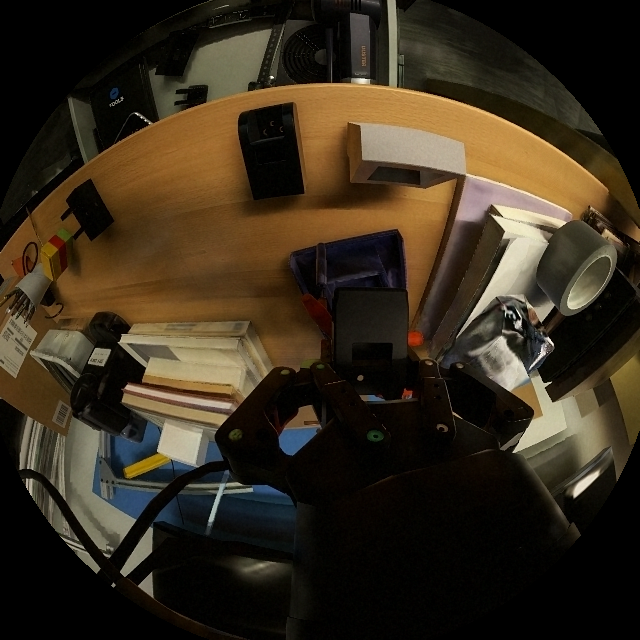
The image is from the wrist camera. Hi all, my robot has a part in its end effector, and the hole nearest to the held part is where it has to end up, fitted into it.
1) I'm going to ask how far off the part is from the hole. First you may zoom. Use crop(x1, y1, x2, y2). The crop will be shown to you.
crop(190, 60, 580, 450)
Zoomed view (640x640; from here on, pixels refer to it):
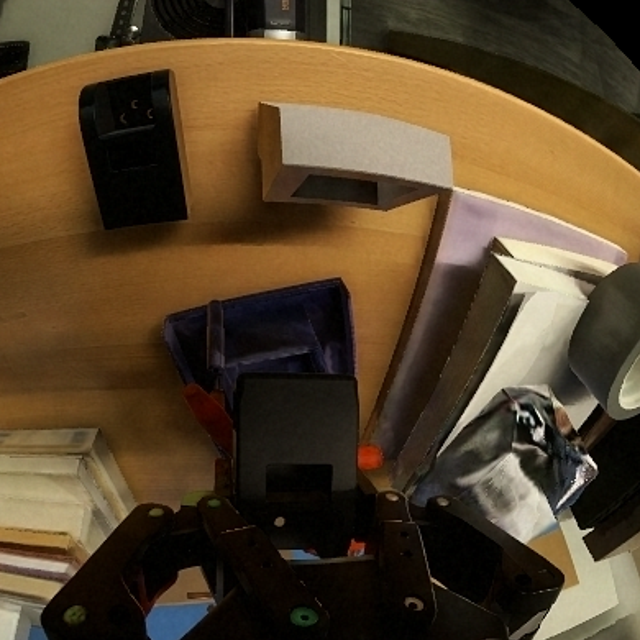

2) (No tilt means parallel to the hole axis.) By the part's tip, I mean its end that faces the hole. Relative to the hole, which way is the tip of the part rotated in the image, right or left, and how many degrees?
Left, 4.0 degrees

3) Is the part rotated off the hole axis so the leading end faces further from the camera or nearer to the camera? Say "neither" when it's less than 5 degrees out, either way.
further

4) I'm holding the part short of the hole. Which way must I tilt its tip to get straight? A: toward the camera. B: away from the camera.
A

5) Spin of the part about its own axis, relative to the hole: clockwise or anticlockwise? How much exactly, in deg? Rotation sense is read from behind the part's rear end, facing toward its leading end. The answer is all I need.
clockwise, 0.3 degrees

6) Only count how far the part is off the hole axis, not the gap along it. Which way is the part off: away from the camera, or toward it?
toward

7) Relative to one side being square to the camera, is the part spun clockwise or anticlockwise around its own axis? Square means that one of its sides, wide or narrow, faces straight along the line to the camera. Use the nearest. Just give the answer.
clockwise

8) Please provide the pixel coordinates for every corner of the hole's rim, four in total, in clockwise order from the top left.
(310, 173), (419, 188), (378, 205), (289, 197)

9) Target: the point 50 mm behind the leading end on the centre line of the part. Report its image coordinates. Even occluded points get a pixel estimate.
(287, 497)

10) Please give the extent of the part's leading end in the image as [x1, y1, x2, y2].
[233, 370, 358, 381]

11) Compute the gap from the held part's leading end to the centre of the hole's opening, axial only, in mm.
81.9 mm

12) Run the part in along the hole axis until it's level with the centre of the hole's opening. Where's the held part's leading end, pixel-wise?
(289, 175)

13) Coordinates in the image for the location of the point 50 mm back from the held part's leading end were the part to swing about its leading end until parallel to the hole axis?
(283, 483)

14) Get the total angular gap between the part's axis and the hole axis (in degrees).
19.4 degrees
